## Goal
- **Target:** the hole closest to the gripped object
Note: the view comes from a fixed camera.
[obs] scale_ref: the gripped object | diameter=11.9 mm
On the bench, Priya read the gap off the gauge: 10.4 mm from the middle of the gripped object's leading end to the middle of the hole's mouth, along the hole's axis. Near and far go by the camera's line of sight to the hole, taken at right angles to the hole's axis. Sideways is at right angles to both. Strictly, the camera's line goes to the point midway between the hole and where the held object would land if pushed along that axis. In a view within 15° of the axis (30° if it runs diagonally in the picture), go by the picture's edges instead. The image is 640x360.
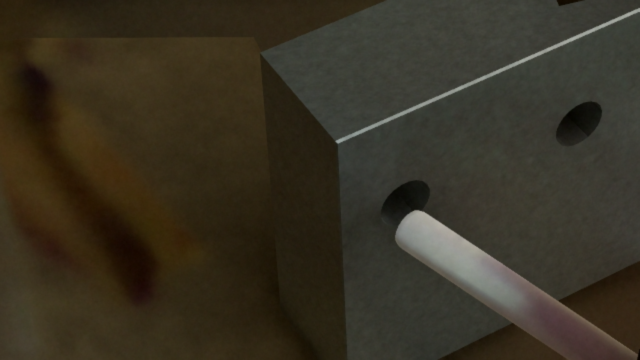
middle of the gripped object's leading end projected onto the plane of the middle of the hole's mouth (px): [387, 203]
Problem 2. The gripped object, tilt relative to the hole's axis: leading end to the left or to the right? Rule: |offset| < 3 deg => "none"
left
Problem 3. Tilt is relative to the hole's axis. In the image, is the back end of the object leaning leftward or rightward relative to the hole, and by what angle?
Rightward, 14°
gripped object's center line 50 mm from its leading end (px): [544, 317]
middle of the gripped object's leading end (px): [407, 226]
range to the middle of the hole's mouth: 55.3 cm
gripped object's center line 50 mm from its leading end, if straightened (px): [508, 345]
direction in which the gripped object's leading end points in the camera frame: [-0.70, -0.47, 0.54]
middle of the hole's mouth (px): [405, 203]
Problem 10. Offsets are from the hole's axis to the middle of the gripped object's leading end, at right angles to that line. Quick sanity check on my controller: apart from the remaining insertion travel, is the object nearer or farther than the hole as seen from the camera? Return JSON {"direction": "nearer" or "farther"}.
{"direction": "nearer"}
